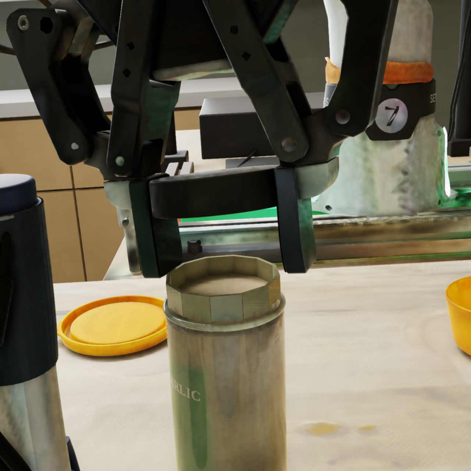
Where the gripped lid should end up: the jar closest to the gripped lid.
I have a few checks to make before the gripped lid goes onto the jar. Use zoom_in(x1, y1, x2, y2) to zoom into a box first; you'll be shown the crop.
zoom_in(130, 120, 380, 370)
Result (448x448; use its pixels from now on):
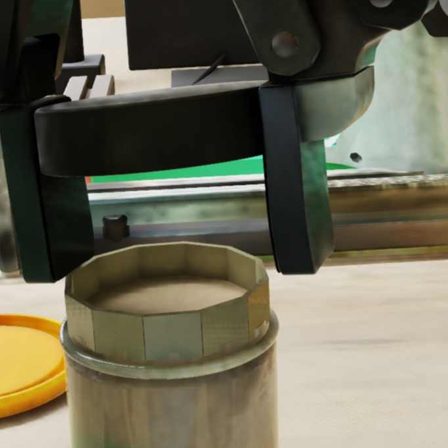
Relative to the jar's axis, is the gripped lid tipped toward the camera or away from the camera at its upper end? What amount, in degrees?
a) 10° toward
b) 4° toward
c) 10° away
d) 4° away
c
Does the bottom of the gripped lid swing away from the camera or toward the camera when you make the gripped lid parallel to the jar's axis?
away
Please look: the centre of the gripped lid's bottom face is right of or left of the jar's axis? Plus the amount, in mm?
right, 1.4 mm
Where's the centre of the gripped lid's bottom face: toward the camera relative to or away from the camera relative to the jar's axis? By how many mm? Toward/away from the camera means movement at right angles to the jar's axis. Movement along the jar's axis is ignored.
toward, 4.9 mm
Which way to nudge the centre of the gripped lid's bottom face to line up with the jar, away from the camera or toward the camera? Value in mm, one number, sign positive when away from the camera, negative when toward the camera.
4.9
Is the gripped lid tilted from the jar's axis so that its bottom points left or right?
right
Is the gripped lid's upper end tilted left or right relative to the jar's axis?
left
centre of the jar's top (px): (165, 275)
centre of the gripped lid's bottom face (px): (164, 159)
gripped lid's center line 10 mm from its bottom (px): (158, 110)
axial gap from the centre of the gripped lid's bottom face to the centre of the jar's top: 27.2 mm
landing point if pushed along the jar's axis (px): (172, 283)
